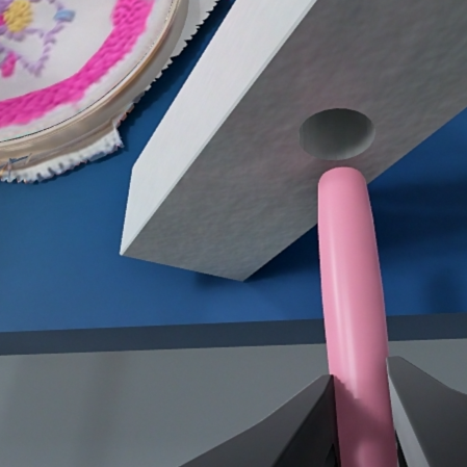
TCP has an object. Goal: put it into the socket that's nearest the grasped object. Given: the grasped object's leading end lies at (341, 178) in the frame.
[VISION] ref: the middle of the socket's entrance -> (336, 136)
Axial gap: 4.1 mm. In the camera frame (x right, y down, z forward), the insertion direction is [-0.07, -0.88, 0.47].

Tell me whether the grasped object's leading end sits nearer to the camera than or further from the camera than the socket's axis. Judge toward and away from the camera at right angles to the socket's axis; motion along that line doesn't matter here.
Further
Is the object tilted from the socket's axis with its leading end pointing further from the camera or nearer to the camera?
Nearer
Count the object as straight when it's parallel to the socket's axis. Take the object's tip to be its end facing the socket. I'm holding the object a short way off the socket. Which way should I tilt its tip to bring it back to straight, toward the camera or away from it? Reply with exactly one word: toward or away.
away
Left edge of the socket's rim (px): (297, 139)
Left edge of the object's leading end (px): (317, 181)
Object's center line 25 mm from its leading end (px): (350, 272)
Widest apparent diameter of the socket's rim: 78 px
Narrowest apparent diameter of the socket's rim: 52 px
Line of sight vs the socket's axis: 50 deg
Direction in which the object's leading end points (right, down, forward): [-0.08, -0.91, 0.41]
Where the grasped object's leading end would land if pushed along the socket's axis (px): (340, 165)
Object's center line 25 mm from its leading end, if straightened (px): (349, 269)
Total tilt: 4 deg
